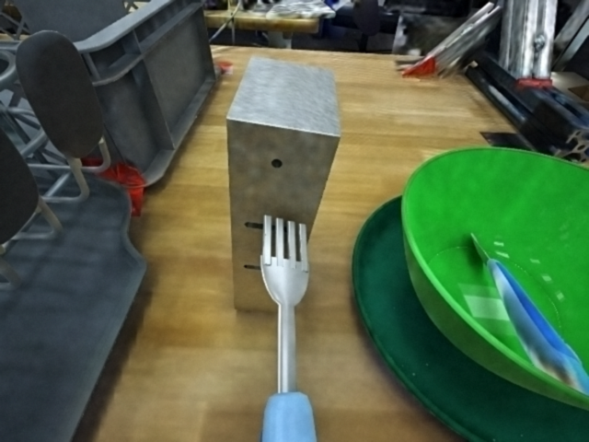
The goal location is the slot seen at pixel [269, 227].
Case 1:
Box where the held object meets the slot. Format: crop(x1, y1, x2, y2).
crop(150, 100, 490, 440)
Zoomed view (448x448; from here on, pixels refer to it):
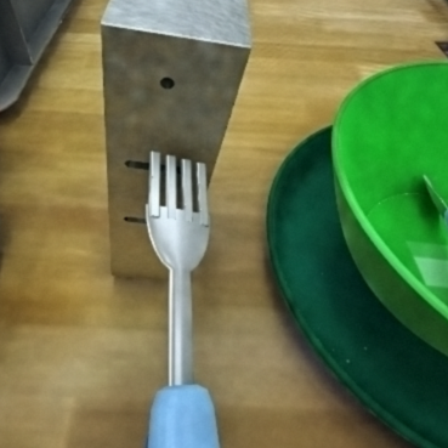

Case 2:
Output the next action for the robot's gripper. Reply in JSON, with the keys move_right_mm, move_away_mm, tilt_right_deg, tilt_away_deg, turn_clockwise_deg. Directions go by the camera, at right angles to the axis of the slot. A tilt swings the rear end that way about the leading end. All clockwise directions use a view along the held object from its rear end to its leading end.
{"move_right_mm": -6.1, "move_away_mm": 10.4, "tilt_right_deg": -6, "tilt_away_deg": -10, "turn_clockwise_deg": 0}

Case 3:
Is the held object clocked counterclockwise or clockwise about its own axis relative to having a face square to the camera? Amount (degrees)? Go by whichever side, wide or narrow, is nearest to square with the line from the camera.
26.4 deg clockwise

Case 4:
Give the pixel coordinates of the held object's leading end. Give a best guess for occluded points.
[178, 157]

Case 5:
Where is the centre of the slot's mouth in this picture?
[156, 167]

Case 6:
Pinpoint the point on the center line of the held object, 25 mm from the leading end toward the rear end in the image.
[179, 242]

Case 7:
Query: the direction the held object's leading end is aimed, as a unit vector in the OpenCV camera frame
[-0.03, -0.86, 0.52]

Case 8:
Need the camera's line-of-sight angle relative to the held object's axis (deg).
58.7

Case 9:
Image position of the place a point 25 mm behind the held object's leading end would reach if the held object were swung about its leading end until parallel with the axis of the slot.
[171, 234]

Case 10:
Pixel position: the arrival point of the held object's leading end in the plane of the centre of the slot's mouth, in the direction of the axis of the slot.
[179, 147]

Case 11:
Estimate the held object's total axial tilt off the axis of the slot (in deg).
11.0
